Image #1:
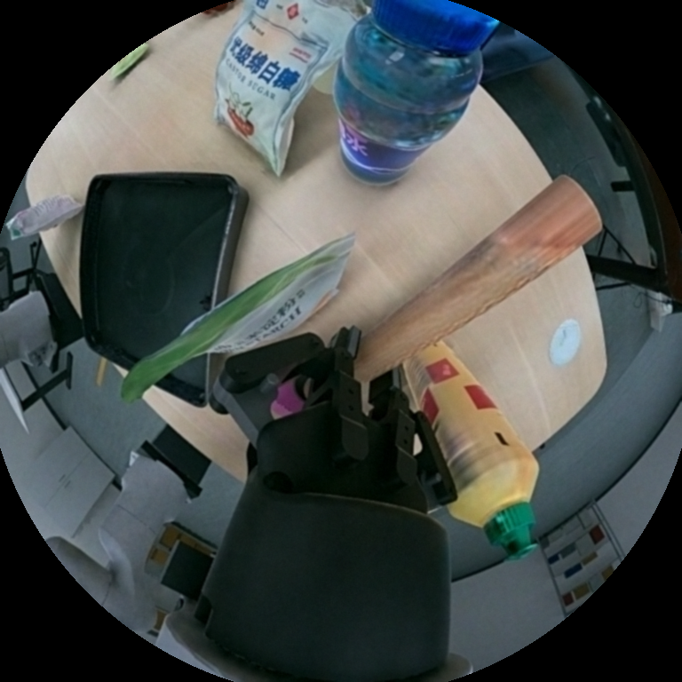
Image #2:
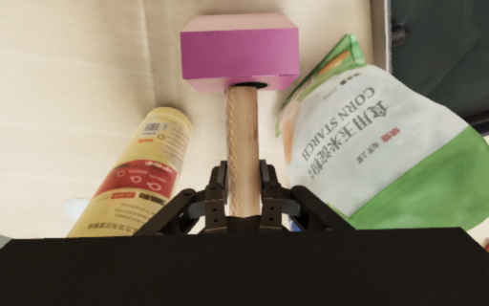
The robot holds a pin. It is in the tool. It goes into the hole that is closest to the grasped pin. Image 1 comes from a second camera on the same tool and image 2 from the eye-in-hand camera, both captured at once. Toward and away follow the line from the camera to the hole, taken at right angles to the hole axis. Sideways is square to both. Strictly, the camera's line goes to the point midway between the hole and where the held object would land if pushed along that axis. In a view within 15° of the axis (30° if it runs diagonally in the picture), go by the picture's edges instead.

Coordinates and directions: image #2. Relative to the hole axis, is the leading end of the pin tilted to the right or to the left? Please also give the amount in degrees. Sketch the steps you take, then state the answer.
Leading end at [240, 88]
50 mm back along its center line: [242, 148]
If it were straight, that would be at [242, 149]
The difference has a component of 0.2 px to the left
At about 1.19 px/mm, that's 0.2 / 1.19 = 0.2 mm
Its tail end leans asin(0.2 / 50) = 0° that way
Final answer: 0 degrees
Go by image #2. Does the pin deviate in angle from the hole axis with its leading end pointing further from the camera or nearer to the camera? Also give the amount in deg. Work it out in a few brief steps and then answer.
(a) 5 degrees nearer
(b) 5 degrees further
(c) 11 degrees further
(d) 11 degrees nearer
If it were straight, the pin would be seen about 78° from end-on
It's seen about 83° from end-on
Its tail end leans 83 - 78 = 5° further from the camera, so its leading end points nearer to the camera
Final answer: a
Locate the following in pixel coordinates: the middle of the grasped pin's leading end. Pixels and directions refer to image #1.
[317, 391]
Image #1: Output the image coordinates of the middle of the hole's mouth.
[309, 386]
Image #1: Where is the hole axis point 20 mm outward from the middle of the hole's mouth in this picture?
[318, 380]
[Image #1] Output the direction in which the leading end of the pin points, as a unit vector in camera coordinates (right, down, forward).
[-0.51, 0.44, 0.74]
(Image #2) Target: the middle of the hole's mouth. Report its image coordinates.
[250, 86]
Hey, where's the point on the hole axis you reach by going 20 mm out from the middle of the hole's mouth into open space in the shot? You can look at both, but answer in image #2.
[250, 110]
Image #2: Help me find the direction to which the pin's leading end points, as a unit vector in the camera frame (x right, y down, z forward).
[-0.03, -0.99, -0.14]
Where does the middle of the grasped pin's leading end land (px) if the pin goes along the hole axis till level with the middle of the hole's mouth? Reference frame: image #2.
[240, 86]
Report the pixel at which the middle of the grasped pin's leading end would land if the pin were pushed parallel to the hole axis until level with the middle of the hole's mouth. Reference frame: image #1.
[316, 391]
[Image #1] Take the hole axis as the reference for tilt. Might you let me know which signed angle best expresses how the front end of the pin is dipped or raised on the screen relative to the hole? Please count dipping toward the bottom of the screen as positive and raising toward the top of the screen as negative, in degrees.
+2°
